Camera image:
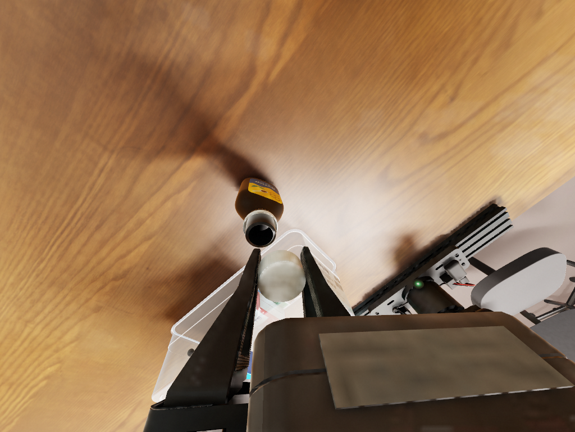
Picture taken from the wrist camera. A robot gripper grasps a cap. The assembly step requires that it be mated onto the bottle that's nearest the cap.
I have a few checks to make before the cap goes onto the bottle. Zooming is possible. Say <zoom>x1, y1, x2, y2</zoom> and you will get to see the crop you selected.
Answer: <zoom>210, 180, 340, 310</zoom>
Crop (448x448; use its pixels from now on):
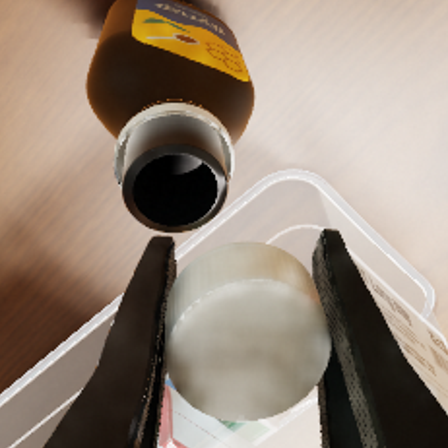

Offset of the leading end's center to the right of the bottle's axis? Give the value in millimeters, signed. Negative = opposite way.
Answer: +11.7

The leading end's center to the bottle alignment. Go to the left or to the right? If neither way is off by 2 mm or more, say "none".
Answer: left

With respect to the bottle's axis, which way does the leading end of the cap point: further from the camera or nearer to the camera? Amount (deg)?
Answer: further, 10.8°

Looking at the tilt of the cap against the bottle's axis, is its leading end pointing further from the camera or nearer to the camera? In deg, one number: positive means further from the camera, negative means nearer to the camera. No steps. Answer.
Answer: +10.8

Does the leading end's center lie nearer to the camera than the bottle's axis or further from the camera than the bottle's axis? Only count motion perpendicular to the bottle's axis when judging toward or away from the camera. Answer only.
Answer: further
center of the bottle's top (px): (175, 191)
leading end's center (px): (242, 311)
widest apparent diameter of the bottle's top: 107 px
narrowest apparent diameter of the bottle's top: 90 px
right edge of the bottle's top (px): (229, 185)
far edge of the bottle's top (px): (181, 235)
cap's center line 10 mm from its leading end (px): (247, 341)
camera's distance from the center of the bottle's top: 14.7 cm
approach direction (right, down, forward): [-0.15, -0.44, 0.89]
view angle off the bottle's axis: 32.0°

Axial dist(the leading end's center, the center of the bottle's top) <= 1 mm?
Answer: no
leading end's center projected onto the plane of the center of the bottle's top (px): (228, 221)
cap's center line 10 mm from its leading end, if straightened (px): (249, 349)
